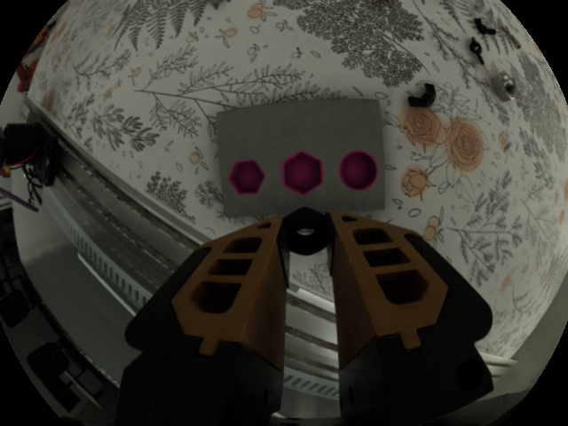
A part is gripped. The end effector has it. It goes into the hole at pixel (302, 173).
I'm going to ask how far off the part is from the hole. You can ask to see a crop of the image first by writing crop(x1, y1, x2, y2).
crop(190, 100, 400, 310)
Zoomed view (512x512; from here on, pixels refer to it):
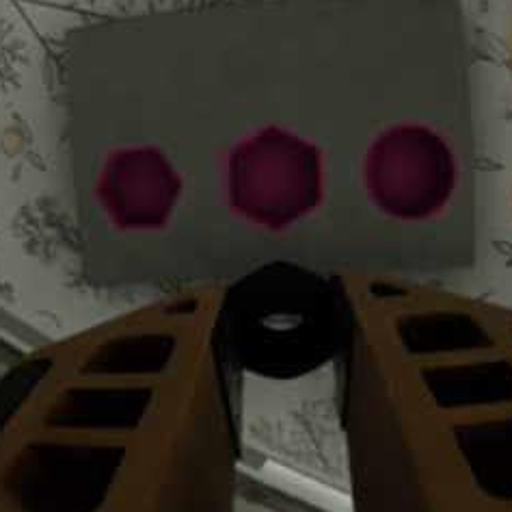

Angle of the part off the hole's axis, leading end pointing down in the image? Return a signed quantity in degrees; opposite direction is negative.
-21.4

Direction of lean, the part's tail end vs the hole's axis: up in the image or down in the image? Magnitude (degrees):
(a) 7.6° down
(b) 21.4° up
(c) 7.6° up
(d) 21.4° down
d

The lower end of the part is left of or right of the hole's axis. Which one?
right

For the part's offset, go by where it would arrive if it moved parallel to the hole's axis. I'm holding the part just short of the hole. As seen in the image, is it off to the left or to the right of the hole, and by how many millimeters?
To the right, 2.5 mm

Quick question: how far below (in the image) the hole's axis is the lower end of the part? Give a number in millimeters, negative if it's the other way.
+21.8

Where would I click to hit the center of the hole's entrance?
(273,177)

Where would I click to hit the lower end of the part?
(280,304)

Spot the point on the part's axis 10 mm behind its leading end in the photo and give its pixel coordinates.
(282,340)

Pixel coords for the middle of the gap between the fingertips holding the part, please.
(280,298)

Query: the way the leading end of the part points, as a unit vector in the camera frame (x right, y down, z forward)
[0.05, -0.56, 0.83]

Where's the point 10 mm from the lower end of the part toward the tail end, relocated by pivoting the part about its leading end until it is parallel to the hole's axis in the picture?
(279,320)

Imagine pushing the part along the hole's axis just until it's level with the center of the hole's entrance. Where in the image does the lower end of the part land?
(282,273)
